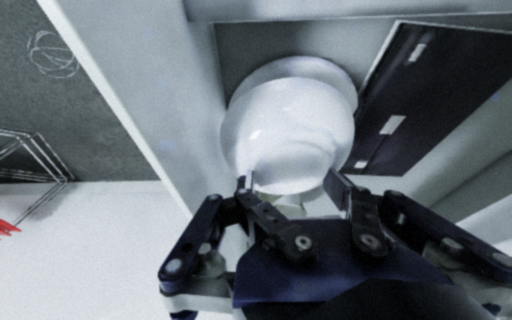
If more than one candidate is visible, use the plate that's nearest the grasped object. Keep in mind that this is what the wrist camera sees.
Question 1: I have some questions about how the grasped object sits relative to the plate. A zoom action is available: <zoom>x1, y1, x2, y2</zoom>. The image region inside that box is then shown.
<zoom>120, 0, 370, 250</zoom>
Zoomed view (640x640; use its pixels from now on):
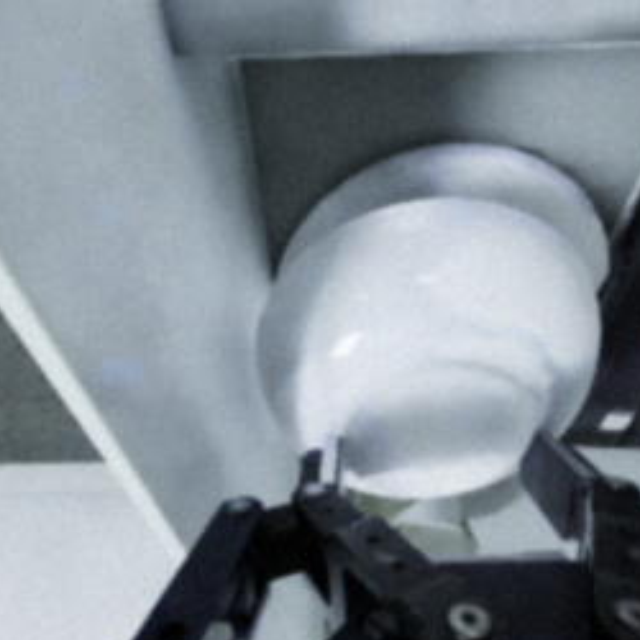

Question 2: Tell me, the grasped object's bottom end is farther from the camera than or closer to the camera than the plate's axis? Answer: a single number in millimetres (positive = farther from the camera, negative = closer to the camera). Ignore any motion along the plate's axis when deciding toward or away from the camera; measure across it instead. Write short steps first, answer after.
Leading end at (421, 368), plate at (434, 325)
Gap along the axis ≈ 51.6 mm
Pushed straight in, it lands at (408, 297)
Its miss has a component of 32.9 px closer to the camera
Scale that way ≈ 1.66 px/mm
Offset = 32.9 / 1.66 = 19.8 mm
So: -19.8

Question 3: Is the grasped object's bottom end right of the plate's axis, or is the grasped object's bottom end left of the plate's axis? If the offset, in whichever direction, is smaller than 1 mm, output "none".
Left

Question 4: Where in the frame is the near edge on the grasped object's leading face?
(382, 208)

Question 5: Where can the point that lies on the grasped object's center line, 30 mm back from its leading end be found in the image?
(432, 423)

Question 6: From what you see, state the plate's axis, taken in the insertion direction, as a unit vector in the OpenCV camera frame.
[-0.01, -0.73, 0.69]
